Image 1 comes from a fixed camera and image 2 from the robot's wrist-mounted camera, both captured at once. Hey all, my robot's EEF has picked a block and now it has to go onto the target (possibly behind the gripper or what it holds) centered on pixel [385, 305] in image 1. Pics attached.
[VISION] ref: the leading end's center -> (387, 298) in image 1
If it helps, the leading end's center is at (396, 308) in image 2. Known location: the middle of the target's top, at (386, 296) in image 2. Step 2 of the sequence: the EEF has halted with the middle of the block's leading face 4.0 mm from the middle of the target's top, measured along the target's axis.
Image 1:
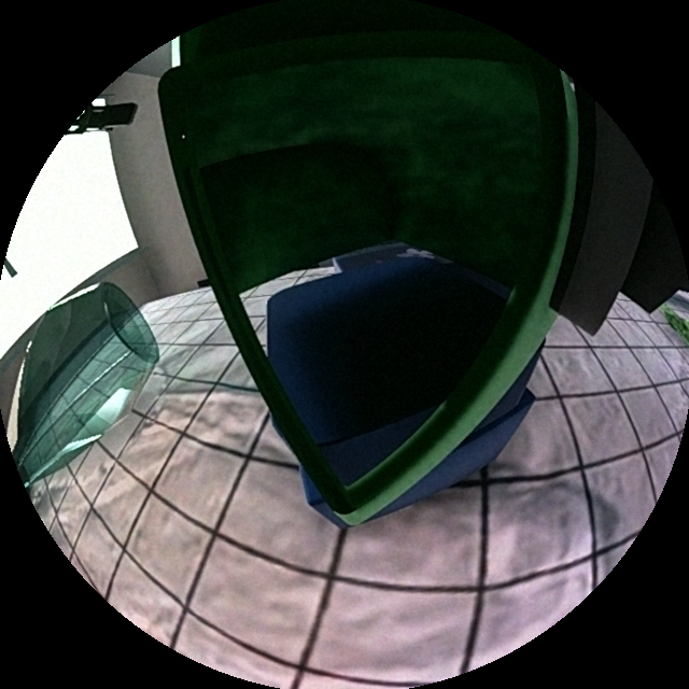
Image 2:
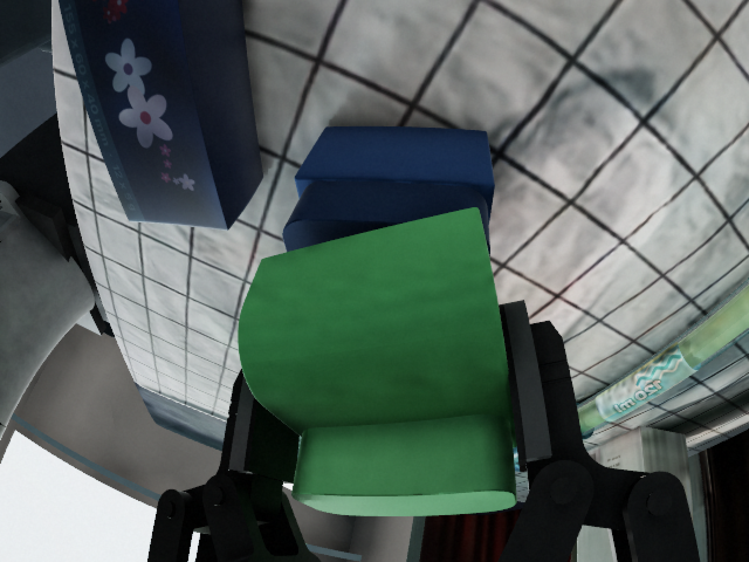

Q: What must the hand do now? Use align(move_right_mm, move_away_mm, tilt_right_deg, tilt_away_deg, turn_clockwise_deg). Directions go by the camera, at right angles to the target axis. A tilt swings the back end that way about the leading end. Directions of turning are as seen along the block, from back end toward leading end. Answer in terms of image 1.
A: align(-0.6, 3.8, -4, 4, 17)
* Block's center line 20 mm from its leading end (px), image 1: (385, 207)
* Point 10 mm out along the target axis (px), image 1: (382, 267)
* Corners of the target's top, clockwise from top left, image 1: (264, 293), (423, 253), (561, 337), (271, 461)
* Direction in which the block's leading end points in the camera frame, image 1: [0.10, 0.73, 0.67]
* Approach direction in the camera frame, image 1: [0.17, 0.78, 0.61]
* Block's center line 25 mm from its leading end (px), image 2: (391, 378)
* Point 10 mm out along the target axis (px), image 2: (381, 321)
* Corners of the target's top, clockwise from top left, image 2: (274, 217), (496, 229), (469, 354), (313, 339)
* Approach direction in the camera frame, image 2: [0.17, -0.73, 0.66]
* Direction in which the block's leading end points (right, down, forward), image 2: [0.08, -0.71, 0.70]
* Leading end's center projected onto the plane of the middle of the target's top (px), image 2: (397, 299)
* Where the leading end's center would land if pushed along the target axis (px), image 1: (389, 313)

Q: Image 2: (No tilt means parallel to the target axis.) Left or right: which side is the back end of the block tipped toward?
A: Right
